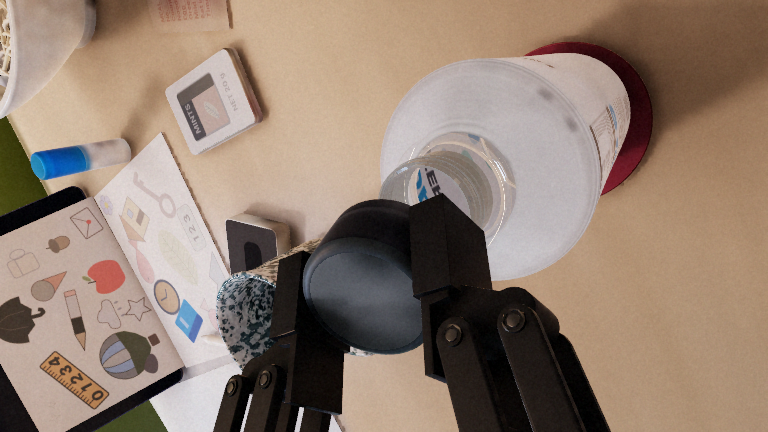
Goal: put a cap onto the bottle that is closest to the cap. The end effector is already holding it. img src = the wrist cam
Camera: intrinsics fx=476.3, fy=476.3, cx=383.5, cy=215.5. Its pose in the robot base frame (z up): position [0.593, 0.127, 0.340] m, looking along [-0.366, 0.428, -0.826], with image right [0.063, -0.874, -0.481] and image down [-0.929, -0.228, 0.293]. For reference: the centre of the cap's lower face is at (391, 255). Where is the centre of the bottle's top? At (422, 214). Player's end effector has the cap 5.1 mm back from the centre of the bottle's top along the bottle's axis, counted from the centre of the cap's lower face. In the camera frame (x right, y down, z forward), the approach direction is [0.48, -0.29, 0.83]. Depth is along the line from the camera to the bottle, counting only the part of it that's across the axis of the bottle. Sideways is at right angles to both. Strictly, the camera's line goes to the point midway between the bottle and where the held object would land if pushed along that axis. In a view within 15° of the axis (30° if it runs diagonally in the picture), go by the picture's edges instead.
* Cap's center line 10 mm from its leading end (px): (377, 281)
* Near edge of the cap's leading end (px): (437, 222)
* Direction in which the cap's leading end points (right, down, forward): [0.30, -0.49, 0.82]
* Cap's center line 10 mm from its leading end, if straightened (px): (369, 272)
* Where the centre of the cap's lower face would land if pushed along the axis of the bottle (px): (401, 248)
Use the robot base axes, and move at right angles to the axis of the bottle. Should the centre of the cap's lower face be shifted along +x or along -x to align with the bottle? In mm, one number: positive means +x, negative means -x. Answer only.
10
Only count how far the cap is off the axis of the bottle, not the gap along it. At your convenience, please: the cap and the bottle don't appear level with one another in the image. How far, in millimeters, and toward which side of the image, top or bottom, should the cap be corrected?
Toward the top, 3 mm
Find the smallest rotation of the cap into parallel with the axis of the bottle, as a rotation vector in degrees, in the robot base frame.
[-11, 10, 0]
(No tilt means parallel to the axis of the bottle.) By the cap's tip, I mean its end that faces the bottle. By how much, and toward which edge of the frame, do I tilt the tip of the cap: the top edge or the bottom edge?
15° toward the bottom edge
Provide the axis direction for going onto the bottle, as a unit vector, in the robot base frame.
[0.00, 0.00, -1.00]
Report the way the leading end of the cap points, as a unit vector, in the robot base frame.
[0.17, 0.20, -0.97]
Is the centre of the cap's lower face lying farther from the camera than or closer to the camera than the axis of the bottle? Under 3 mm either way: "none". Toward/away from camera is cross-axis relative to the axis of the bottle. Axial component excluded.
Farther
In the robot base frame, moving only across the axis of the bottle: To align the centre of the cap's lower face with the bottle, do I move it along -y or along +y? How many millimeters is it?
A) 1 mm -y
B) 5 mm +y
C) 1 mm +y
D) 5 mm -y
D
